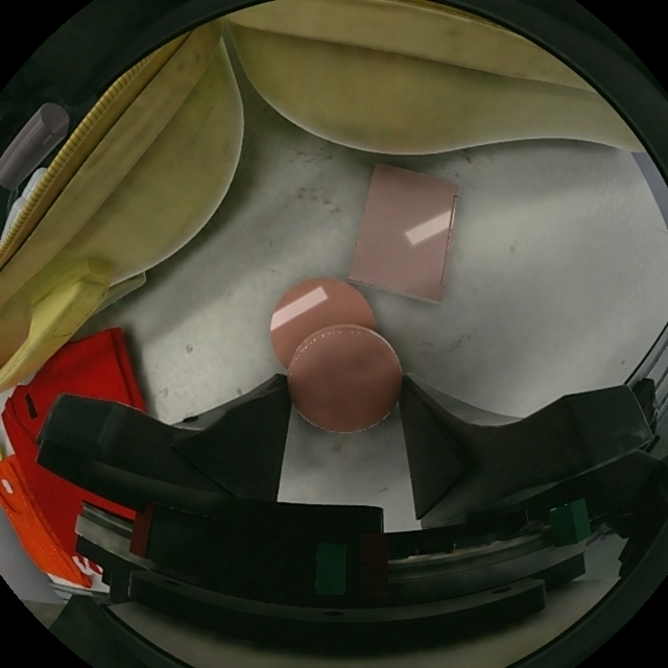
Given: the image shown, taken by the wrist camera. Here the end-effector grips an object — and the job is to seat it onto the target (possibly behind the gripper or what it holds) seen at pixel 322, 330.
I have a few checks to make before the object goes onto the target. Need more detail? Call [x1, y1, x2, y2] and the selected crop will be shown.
[180, 210, 540, 570]
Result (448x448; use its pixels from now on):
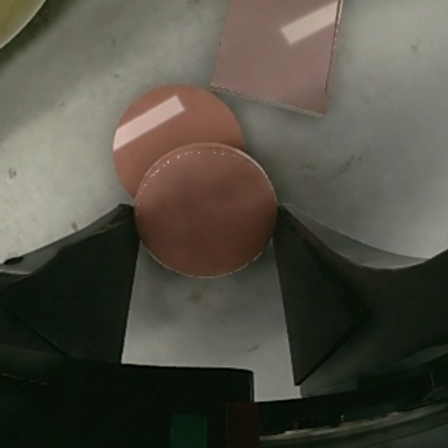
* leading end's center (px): (205, 210)
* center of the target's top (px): (177, 150)
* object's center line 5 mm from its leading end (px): (205, 215)
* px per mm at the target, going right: 2.4
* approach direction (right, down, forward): [0.04, -0.02, 1.00]
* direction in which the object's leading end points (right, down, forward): [0.02, -0.25, 0.97]
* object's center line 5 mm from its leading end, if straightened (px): (205, 212)
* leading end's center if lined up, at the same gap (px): (176, 150)
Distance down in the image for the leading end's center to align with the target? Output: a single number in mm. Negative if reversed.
-24.2
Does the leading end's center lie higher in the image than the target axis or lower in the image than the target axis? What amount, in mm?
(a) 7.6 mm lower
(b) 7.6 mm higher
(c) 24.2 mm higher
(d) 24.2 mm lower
d
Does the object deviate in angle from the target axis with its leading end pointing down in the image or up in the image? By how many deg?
up, 13.1 degrees
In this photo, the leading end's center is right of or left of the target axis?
right
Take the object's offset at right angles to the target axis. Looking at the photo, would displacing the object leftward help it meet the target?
Yes
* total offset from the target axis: 27.0 mm
